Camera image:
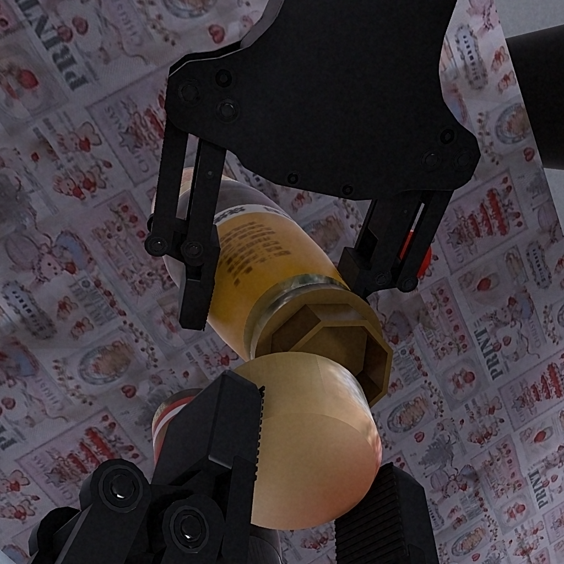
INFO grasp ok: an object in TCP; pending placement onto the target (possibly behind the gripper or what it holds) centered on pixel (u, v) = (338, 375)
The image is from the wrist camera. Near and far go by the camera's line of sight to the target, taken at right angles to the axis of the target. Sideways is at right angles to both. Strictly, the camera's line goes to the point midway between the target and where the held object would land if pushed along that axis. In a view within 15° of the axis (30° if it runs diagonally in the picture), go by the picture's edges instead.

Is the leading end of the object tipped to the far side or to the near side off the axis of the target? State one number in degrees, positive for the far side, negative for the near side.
-5.2
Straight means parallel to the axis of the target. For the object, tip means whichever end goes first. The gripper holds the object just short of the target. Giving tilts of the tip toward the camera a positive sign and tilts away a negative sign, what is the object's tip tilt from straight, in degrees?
+5.2°
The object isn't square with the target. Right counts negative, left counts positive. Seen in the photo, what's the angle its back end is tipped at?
12.6°
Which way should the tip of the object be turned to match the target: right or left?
Left
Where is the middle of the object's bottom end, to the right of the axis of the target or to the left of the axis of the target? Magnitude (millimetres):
Left, 14.6 mm
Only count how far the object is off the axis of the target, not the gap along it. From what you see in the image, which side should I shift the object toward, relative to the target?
The right
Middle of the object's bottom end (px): (287, 417)
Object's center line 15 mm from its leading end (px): (295, 472)
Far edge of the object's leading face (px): (322, 466)
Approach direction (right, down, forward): [-0.24, -0.28, 0.93]
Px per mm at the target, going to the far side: 3.7
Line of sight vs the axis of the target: 33.7°
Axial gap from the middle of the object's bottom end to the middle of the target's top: 9.0 mm
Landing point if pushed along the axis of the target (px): (277, 396)
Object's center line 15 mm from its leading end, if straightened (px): (307, 459)
